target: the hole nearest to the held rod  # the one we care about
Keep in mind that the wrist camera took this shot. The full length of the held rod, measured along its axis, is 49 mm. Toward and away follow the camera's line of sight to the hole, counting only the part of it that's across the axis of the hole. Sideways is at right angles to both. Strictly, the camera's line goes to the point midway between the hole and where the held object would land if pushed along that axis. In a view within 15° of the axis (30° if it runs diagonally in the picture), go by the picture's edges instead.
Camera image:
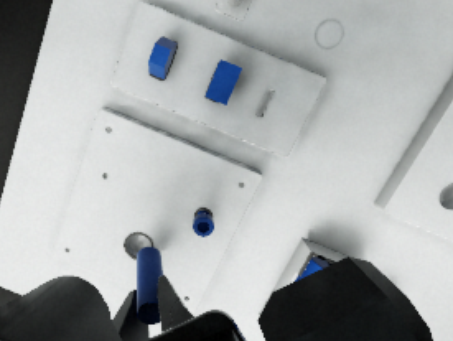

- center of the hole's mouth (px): (138, 246)
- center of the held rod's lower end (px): (148, 256)
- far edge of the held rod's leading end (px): (144, 265)
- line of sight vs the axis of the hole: 28°
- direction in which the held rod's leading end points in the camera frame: [-0.10, -0.41, 0.91]
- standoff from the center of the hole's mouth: 9.4 mm
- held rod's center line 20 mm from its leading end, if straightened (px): (143, 272)
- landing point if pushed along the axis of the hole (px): (151, 249)
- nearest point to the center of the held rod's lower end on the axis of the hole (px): (136, 252)
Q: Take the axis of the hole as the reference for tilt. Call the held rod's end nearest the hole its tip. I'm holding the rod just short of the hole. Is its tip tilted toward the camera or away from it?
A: Toward the camera.
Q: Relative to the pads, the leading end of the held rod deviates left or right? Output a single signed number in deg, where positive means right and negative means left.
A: 0
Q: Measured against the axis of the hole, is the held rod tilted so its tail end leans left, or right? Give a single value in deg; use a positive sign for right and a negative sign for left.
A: 14
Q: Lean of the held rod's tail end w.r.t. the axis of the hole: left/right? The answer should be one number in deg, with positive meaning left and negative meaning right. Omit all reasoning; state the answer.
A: -14
